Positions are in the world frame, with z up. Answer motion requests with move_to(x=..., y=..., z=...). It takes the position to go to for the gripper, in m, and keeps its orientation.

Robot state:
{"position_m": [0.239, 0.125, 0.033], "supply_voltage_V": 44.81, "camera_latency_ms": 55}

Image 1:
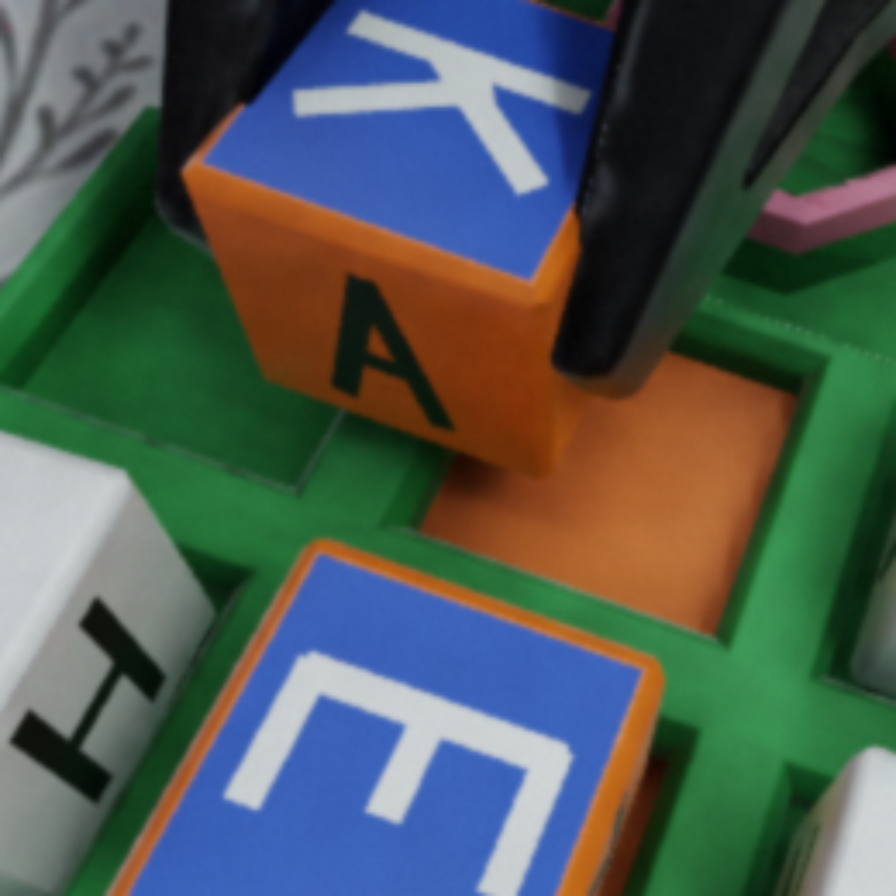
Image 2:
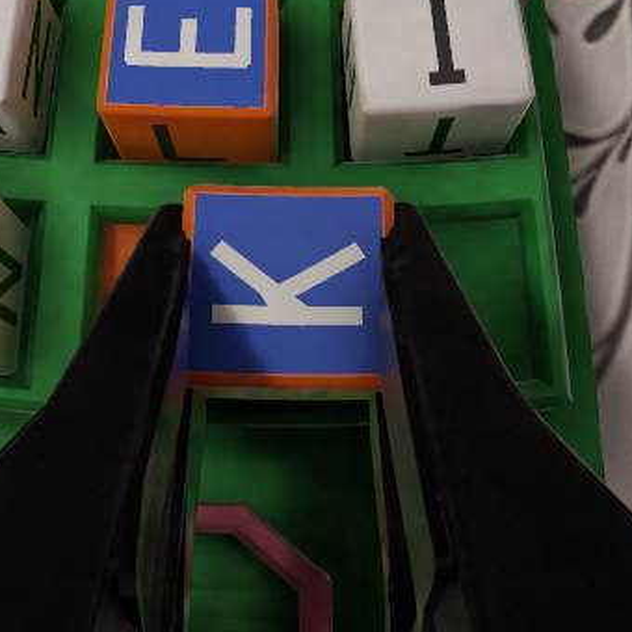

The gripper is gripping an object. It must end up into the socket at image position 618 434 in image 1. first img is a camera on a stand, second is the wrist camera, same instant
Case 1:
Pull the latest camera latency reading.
55 ms
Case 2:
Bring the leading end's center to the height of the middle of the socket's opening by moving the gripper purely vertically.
move_to(x=0.239, y=0.125, z=0.028)
